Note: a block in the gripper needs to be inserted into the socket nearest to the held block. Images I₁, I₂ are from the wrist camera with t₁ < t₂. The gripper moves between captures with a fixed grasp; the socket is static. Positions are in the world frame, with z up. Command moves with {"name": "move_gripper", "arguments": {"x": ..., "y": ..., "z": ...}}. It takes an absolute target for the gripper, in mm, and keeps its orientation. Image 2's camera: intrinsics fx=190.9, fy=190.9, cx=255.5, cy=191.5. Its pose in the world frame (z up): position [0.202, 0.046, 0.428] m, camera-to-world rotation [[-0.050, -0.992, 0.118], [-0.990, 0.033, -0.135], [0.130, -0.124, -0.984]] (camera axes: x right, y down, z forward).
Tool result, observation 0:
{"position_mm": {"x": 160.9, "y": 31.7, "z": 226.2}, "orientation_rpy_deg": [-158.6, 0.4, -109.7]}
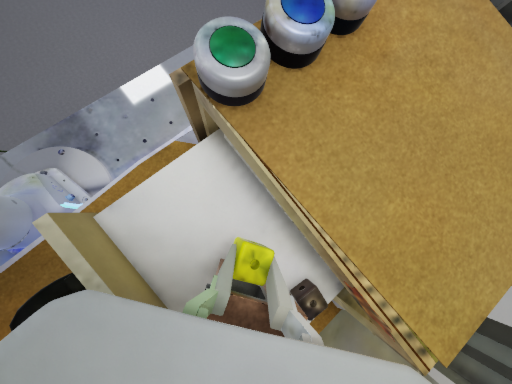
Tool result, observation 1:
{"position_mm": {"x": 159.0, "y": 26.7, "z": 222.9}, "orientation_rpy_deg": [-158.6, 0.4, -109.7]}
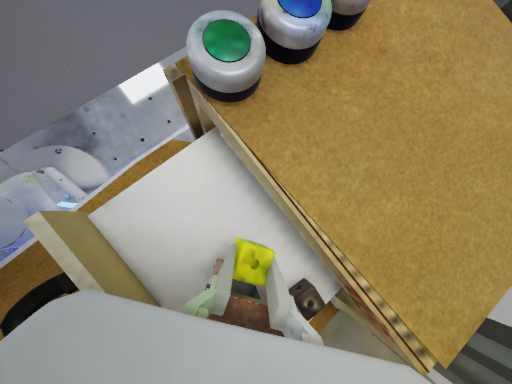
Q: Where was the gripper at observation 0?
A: {"x": 160.9, "y": 31.7, "z": 226.2}
